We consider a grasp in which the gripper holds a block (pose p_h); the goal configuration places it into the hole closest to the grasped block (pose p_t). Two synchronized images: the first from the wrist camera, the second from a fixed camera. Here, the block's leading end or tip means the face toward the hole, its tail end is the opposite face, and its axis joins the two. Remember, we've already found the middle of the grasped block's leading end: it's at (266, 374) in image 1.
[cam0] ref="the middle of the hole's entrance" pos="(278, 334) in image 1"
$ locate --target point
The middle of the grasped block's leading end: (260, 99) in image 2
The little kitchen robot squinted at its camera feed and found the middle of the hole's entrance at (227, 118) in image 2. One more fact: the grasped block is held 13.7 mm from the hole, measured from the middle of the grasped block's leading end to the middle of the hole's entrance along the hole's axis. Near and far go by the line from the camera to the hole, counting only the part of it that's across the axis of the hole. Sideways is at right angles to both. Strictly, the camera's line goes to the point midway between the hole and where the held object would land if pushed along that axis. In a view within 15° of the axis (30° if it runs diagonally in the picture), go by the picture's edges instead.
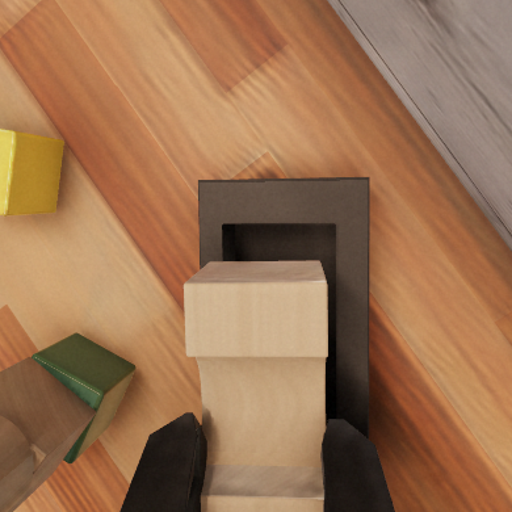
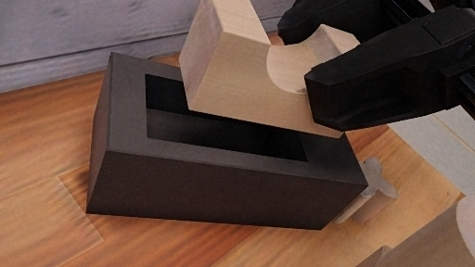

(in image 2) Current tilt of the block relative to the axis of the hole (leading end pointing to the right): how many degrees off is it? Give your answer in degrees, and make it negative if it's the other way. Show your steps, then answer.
Leading end at (260, 99)
20 mm back along its center line: (285, 55)
If it were straight, that would be at (286, 58)
The difference has a component of 2.0 px to the left
At about 2.94 px/mm, that's 2.0 / 2.94 = 0.7 mm
Its tail end leans asin(0.7 / 20) = 2° that way, so its leading end points to the right
So: +2
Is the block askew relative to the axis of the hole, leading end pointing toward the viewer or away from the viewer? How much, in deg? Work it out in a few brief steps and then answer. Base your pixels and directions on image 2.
If it were straight, the block would be seen about 55° from end-on
It's seen about 60° from end-on
Its tail end leans 60 - 55 = 5° away from the viewer, so its leading end points toward the viewer
So: Toward, 5°
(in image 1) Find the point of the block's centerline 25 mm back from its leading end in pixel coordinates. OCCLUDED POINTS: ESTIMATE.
(259, 418)
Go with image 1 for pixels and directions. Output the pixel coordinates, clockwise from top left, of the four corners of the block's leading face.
(208, 261), (320, 260), (323, 485), (215, 482)
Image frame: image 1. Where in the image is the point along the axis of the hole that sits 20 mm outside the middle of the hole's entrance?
(268, 356)
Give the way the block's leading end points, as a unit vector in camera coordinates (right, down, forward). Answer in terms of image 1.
[0.09, -0.08, 0.99]
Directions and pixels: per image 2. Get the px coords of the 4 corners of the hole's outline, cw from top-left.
(144, 73), (288, 104), (308, 162), (147, 137)
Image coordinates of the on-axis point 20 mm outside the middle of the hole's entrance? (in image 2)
(249, 80)
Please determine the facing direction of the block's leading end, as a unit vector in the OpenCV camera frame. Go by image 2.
[-0.40, 0.71, 0.58]
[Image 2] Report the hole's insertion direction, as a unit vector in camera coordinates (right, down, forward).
[-0.40, 0.65, 0.65]
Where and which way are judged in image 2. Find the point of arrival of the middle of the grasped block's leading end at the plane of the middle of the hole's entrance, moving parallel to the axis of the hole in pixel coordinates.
(244, 124)
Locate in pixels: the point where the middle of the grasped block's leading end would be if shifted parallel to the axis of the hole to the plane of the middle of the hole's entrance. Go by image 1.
(273, 357)
